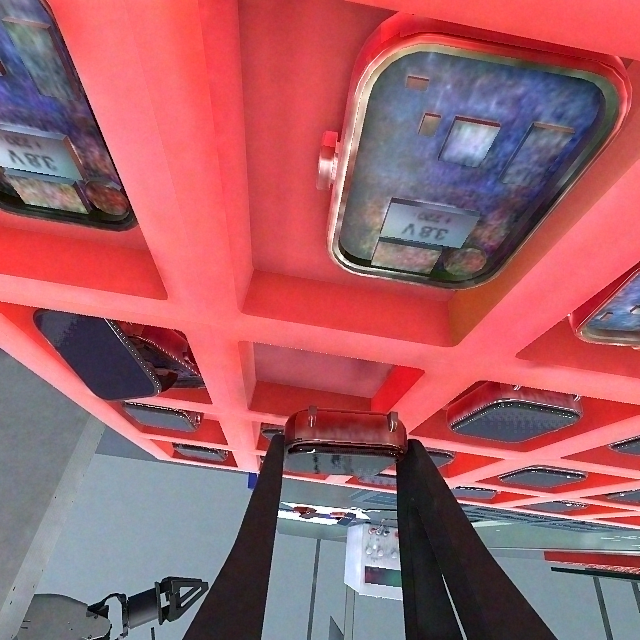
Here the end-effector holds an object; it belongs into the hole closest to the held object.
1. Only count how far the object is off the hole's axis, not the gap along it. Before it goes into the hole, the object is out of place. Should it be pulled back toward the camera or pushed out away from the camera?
Pushed out
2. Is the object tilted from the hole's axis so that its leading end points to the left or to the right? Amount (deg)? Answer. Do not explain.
5° left
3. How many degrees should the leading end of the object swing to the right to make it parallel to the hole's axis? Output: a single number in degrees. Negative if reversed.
5
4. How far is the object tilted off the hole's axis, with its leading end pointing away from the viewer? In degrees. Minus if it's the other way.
1
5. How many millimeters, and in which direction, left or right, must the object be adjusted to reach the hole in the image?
7.5 mm, left
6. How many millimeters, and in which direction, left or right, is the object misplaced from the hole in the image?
7.5 mm, right
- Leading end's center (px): [337, 424]
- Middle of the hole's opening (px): [319, 395]
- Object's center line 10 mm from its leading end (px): [337, 456]
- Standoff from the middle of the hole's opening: 11.4 mm
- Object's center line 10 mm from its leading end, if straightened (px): [335, 455]
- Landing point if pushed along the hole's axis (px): [340, 392]
